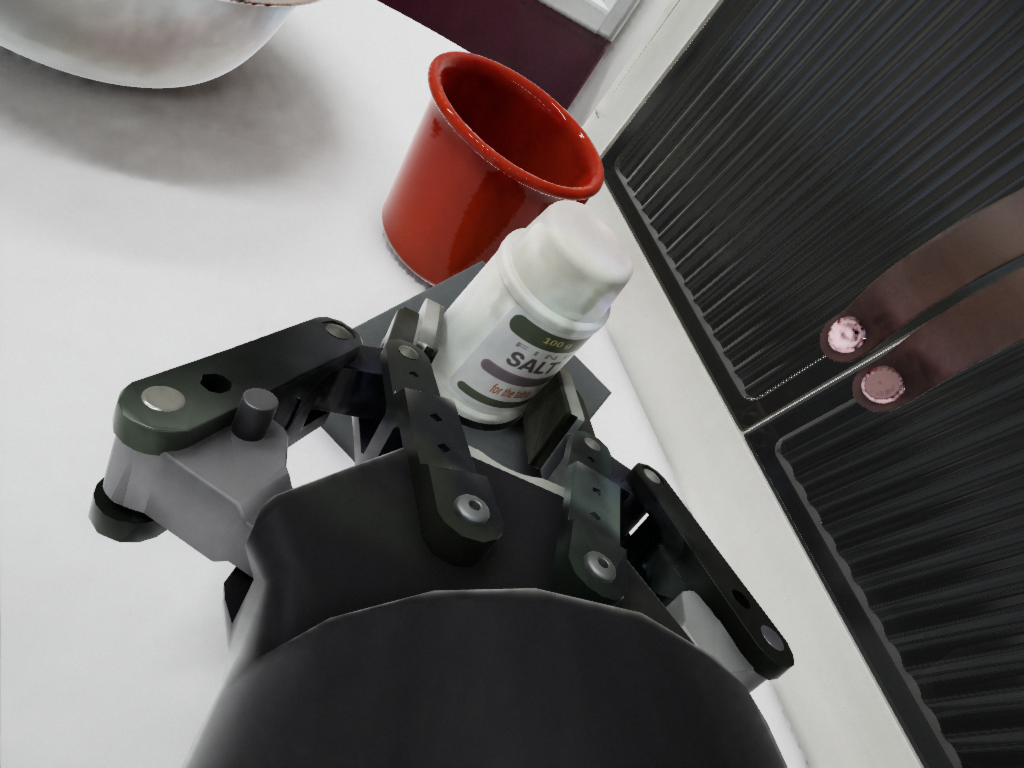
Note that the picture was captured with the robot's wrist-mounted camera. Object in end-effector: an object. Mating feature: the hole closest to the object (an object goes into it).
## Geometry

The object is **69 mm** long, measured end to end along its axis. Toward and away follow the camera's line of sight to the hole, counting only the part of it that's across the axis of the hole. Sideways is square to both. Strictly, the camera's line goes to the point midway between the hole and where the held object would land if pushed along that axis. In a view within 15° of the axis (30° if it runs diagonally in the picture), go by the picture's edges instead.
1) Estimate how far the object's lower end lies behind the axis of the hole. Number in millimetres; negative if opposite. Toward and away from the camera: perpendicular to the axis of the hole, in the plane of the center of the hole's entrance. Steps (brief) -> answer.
Lower end at (476, 369), hole at (474, 374)
Gap along the axis ≈ 2.4 mm
Pushed straight in, it lands at (472, 373)
Its miss has a component of 0.1 px away from the viewer
Scale that way ≈ 1.97 px/mm
Offset = 0.1 / 1.97 = 0.1 mm
So: 0.1
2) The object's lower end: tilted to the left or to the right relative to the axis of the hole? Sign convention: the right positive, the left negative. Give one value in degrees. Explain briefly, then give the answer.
Lower end at (476, 369)
50 mm back along its center line: (556, 277)
If it were straight, that would be at (555, 275)
The difference has a component of 1.4 px to the right
At about 3.44 px/mm, that's 1.4 / 3.44 = 0.4 mm
Its rear end leans asin(0.4 / 50) = 0° that way
So: 0
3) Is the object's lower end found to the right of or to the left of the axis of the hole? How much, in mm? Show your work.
Lower end at (476, 369), hole at (474, 374)
Gap along the axis ≈ 2.4 mm
Pushed straight in, it lands at (472, 373)
Its miss has a component of 1.6 px to the left
Scale that way ≈ 2.81 px/mm
Offset = 1.6 / 2.81 = 0.6 mm
So: Left, 0.6 mm
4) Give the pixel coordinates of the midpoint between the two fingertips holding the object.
(489, 352)
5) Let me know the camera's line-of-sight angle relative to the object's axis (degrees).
45°
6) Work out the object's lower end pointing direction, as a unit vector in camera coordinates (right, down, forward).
[-0.51, 0.52, 0.68]
